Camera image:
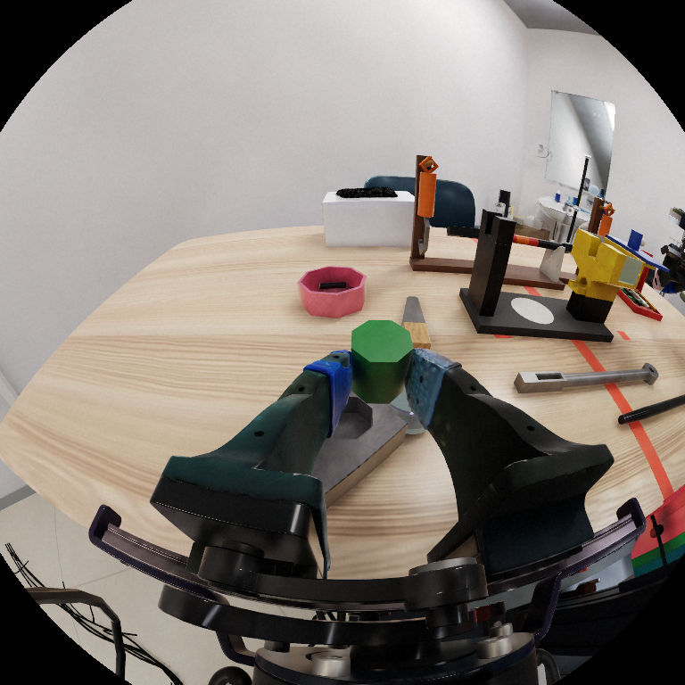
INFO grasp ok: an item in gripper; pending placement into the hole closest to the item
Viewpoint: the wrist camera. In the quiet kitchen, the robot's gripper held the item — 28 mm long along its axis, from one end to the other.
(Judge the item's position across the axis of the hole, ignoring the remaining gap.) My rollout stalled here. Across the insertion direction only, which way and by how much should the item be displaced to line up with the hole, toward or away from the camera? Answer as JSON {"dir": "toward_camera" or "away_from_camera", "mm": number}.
{"dir": "away_from_camera", "mm": 1.8}

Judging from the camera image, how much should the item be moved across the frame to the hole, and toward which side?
15.1 mm toward the left

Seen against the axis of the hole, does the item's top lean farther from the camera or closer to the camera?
Closer

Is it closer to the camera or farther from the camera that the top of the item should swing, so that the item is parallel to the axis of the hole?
Farther

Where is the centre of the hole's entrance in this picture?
(346, 416)

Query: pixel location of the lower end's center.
(377, 382)

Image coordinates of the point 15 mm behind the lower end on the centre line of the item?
(379, 361)

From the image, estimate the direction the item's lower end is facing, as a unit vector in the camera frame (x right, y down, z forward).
[0.02, 0.71, 0.70]

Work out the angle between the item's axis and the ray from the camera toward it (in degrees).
37

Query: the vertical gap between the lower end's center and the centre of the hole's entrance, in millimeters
29.8

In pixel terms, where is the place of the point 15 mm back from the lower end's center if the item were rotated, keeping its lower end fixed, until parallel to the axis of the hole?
(379, 358)

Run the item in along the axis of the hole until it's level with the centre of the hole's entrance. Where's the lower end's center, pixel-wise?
(373, 419)

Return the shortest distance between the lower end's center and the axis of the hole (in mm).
15.2
